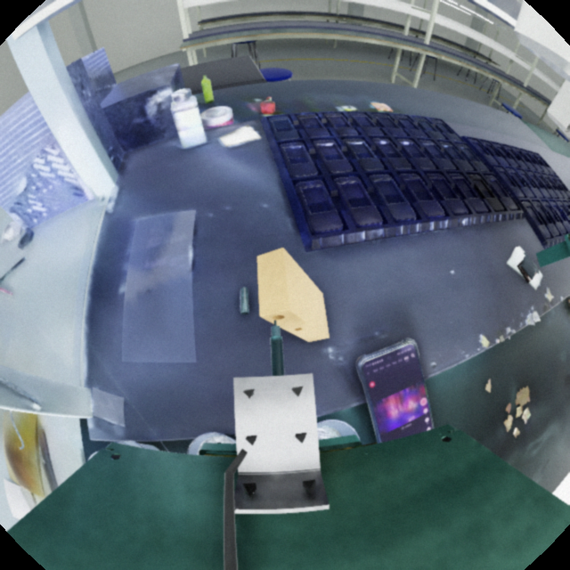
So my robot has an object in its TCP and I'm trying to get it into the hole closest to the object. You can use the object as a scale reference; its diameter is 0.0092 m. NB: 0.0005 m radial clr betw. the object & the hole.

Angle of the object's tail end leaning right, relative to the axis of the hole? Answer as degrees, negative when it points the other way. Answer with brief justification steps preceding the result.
Leading end at [275, 319]
30 mm back along its center line: [277, 358]
If it were straight, that would be at [278, 357]
The difference has a component of 0.8 px left
At about 1.35 px/mm, that's 0.8 / 1.35 = 0.6 mm
Its tail end leans asin(0.6 / 30) = 1° that way, so its leading end points right
=> -1
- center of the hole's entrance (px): [278, 317]
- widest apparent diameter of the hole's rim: 13 px
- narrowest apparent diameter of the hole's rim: 4 px
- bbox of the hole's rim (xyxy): [271, 315, 284, 319]
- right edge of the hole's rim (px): [284, 316]
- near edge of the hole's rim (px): [278, 315]
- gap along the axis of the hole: 2.8 mm
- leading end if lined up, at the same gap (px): [278, 320]
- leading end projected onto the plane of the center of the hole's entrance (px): [274, 316]
